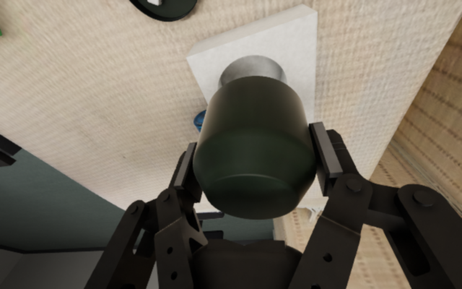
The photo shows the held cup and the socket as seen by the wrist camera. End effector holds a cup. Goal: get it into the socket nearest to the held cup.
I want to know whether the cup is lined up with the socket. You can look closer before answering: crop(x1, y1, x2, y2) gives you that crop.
crop(120, 0, 380, 260)
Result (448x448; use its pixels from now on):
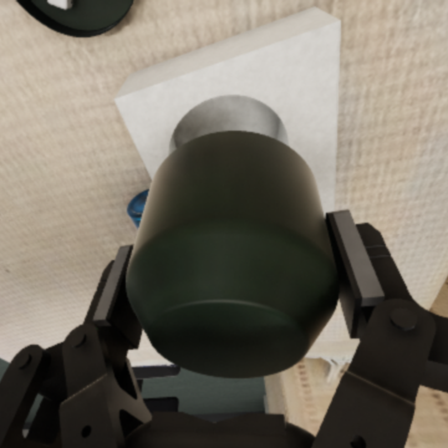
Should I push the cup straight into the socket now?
Not yet. Swing the cup's rear end 4.0° right, pivoting on its leading end. Shift the cup 1.1 mm right and 11.1 mm farther from the camera. Then slide it straight in.
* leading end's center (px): (230, 212)
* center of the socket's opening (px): (227, 158)
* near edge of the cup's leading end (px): (223, 131)
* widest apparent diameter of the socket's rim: 122 px
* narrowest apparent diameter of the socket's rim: 109 px
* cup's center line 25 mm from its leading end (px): (228, 250)
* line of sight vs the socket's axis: 28.6°
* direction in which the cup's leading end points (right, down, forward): [0.11, -0.70, 0.70]
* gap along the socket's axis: 70.2 mm
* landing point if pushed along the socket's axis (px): (224, 142)
